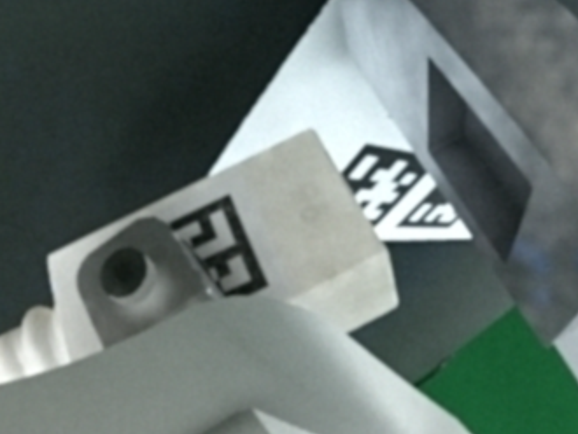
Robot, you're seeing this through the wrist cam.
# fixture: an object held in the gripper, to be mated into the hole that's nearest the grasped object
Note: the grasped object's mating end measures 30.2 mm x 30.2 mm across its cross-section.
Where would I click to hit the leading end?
(358, 221)
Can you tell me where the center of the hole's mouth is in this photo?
(470, 166)
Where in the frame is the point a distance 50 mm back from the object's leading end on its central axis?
(136, 328)
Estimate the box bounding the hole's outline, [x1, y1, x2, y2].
[427, 52, 534, 266]
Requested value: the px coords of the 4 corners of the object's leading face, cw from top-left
(312, 124), (389, 252), (399, 306), (337, 199)
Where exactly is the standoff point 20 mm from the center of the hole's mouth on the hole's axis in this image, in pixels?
(376, 212)
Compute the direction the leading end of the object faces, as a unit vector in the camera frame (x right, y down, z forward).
[0.88, -0.43, 0.21]
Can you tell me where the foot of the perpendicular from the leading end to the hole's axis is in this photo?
(363, 218)
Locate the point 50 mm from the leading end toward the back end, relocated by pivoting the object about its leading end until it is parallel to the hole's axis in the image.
(132, 322)
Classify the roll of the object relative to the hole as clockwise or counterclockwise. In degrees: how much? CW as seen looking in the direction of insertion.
0°
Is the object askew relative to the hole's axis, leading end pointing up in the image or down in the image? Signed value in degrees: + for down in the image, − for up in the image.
-2
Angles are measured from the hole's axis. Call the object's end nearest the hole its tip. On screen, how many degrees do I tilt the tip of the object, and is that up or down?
2°, down
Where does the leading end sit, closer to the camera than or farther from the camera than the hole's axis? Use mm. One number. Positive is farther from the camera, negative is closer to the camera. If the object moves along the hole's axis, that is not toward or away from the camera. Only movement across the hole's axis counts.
8.8
